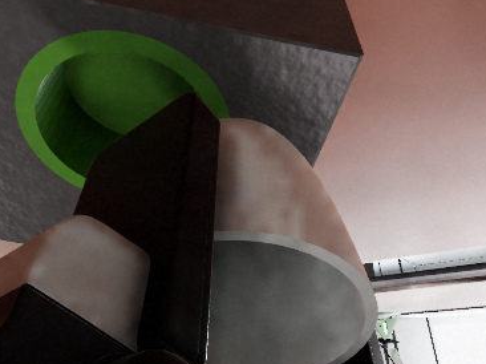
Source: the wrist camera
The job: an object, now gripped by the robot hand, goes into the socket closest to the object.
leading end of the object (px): (232, 168)
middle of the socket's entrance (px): (123, 129)
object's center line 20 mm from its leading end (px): (233, 242)
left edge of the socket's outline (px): (34, 111)
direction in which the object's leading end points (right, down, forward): [0.04, -0.63, 0.78]
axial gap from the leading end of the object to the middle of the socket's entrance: 12.3 mm
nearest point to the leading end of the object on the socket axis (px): (112, 164)
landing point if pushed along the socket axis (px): (234, 132)
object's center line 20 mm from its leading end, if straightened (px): (228, 244)
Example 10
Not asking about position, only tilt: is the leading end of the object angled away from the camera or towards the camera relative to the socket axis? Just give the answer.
away
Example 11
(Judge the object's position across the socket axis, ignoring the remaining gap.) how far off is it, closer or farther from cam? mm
closer, 5.5 mm
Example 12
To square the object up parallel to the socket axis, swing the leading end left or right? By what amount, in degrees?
1.7 degrees right
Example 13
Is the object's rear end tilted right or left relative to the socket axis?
right
